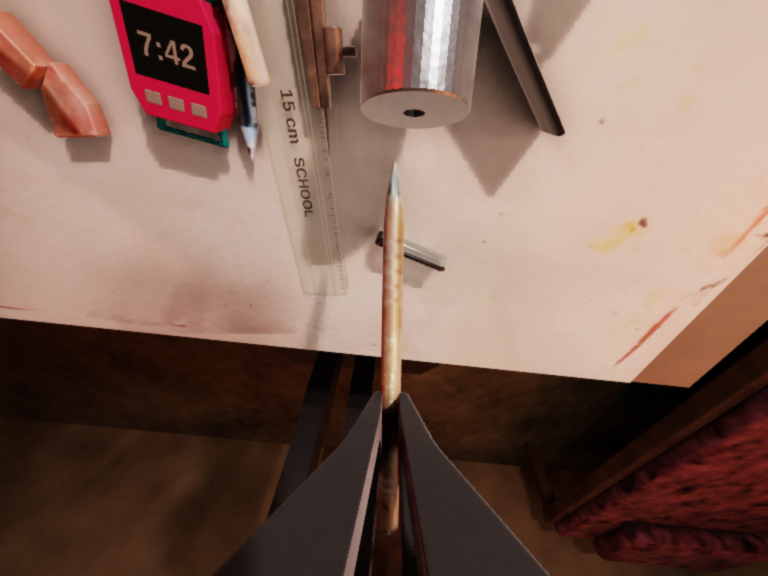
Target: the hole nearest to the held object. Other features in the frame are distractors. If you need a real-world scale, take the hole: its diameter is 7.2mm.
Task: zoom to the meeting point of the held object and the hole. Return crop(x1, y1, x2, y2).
crop(290, 70, 470, 250)
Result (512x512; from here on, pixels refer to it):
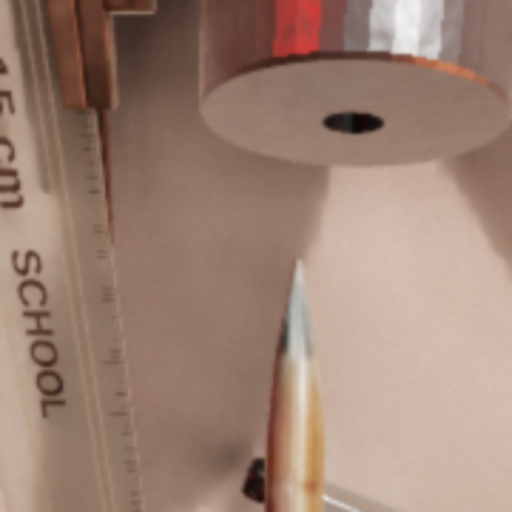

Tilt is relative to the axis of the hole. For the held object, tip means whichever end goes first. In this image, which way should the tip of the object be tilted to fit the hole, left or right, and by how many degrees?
Right, 2.3 degrees

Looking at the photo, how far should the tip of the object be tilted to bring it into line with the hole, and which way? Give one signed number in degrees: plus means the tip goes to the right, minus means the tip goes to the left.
2.3°

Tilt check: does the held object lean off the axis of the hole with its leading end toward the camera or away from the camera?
Away

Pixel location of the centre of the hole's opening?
(353, 123)

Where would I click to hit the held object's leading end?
(298, 260)

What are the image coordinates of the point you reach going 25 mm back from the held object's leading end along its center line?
(293, 467)

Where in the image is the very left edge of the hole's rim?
(322, 122)

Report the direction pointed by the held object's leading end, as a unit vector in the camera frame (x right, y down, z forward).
[0.02, -1.00, -0.07]

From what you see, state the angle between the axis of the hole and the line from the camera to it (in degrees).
73.2 degrees

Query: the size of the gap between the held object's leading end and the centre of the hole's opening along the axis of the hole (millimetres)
15 mm

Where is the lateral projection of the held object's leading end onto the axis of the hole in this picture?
(343, 263)

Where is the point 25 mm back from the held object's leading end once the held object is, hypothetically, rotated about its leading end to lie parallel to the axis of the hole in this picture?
(286, 468)

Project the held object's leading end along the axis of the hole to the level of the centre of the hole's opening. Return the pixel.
(305, 119)
